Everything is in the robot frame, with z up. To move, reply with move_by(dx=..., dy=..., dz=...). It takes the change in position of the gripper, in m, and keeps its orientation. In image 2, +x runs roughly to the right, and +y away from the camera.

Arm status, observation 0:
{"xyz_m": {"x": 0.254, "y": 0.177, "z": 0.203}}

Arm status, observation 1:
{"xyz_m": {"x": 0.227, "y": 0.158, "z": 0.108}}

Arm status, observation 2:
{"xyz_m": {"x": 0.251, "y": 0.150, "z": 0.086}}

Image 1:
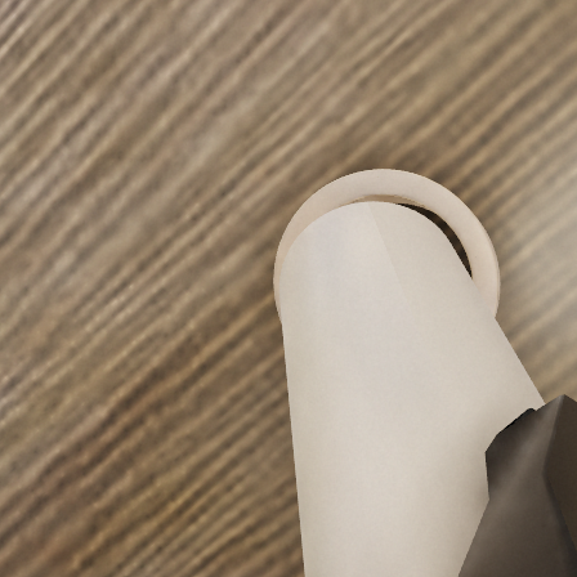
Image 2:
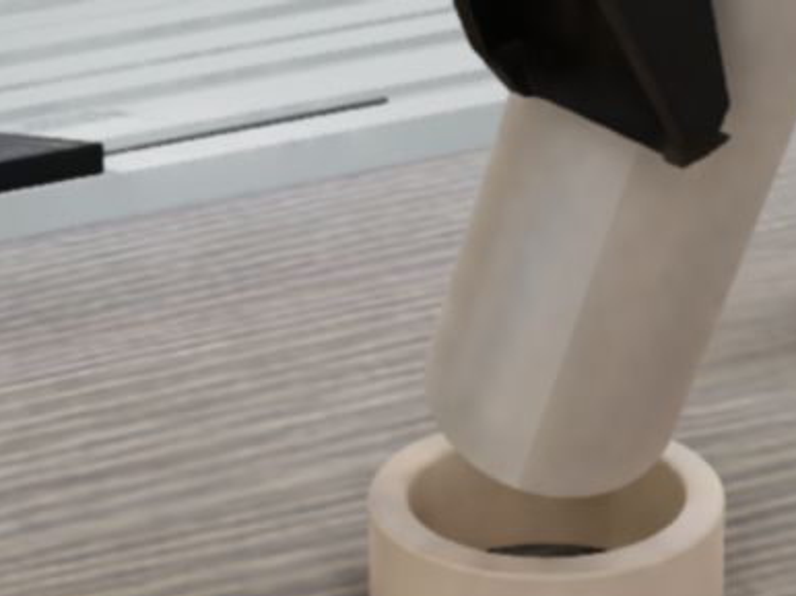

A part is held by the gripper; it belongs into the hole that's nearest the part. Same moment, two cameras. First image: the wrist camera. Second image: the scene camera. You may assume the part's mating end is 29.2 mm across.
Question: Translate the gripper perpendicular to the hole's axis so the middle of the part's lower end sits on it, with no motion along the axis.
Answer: move_by(dx=0.000, dy=0.000, dz=0.000)
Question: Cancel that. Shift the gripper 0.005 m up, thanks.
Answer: move_by(dx=0.000, dy=0.000, dz=0.005)
